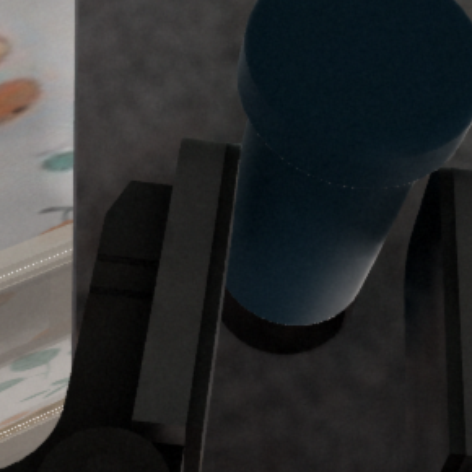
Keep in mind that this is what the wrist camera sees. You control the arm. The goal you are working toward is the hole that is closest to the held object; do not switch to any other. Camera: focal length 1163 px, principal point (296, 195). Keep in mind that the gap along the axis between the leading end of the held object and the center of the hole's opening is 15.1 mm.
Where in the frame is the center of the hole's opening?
(284, 279)
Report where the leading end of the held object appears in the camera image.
(290, 257)
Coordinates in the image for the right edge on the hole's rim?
(359, 280)
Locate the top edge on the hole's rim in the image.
(284, 206)
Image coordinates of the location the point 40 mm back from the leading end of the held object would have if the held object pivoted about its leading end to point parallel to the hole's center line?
(312, 182)
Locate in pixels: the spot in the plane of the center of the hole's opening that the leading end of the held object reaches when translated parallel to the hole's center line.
(284, 277)
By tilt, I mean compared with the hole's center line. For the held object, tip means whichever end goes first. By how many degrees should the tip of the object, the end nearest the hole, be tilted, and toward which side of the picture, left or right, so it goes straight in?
6.9° to the right
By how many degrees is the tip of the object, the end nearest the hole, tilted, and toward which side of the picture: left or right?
6.9° to the left
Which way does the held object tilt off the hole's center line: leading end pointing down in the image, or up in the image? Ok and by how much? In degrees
Down, 16.5 degrees
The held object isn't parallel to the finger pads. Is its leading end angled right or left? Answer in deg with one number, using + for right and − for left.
-4.8
